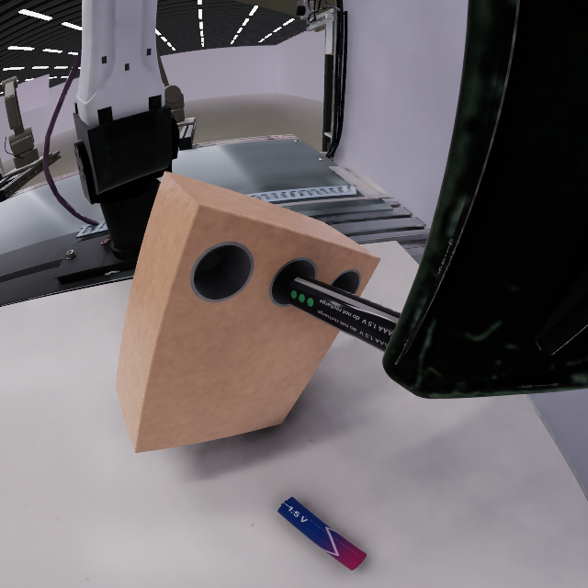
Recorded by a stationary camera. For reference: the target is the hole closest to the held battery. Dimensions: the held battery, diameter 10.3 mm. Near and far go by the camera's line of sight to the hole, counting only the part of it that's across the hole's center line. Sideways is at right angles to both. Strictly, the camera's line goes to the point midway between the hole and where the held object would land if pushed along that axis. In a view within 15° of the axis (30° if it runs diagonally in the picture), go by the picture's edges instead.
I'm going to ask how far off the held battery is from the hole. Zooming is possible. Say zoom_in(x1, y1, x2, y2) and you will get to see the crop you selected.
zoom_in(240, 210, 430, 400)
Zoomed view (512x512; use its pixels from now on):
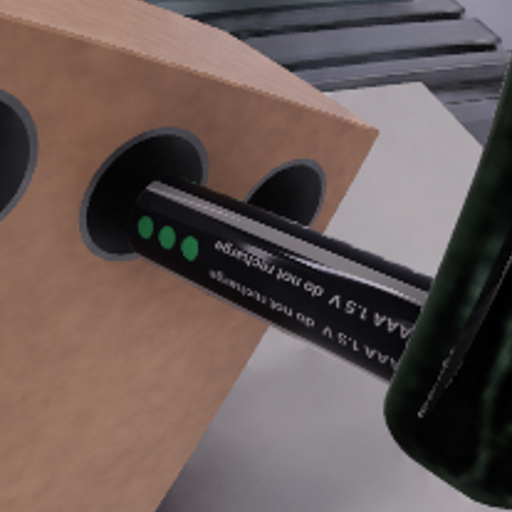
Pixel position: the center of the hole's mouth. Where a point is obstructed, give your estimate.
[146, 196]
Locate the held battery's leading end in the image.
[160, 218]
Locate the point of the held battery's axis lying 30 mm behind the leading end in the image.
[376, 316]
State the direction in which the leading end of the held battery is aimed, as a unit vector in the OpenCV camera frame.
[-0.64, -0.30, 0.71]
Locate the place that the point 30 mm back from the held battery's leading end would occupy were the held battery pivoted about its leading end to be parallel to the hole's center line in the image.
[342, 390]
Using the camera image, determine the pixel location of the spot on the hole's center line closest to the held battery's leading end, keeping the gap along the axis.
[163, 213]
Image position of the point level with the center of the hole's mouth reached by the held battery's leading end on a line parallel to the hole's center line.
[143, 201]
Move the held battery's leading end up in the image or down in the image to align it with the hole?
Up
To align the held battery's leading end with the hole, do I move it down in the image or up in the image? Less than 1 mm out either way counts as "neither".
neither
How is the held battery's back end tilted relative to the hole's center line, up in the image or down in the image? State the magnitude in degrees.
Up, 13°
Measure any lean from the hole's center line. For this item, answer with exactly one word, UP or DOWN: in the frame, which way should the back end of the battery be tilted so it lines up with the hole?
DOWN
